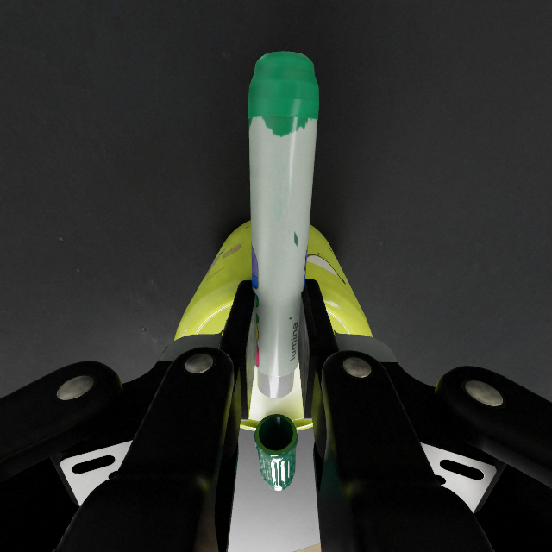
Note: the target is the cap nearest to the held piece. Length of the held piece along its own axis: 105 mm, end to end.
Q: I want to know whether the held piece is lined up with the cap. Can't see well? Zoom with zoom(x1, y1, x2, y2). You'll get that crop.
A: zoom(190, 270, 390, 470)
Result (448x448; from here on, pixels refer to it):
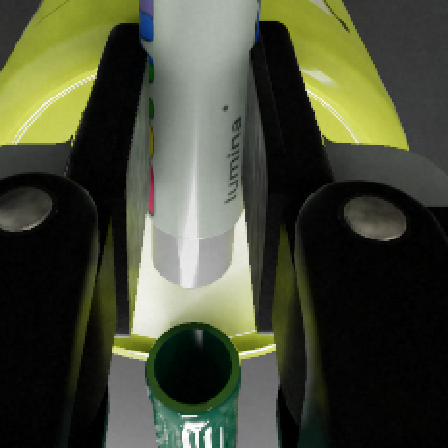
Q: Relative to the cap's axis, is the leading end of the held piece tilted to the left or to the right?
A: Left
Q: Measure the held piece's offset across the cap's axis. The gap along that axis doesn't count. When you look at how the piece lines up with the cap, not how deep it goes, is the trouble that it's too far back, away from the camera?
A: No
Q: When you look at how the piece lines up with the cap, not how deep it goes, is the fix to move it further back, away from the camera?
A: Yes
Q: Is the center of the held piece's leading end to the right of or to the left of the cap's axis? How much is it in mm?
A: 0.4 mm right
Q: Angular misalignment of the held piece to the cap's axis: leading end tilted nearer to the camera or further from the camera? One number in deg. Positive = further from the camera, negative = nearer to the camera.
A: -0.1
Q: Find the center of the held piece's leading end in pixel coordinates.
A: (190, 285)
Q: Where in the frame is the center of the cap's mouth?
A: (192, 364)
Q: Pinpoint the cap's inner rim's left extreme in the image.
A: (154, 367)
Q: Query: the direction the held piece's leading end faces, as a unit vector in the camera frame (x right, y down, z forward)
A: [-0.02, 0.90, 0.43]
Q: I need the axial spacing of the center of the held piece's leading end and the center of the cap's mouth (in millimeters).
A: 23.9
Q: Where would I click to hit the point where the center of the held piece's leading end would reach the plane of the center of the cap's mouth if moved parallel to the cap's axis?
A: (195, 373)
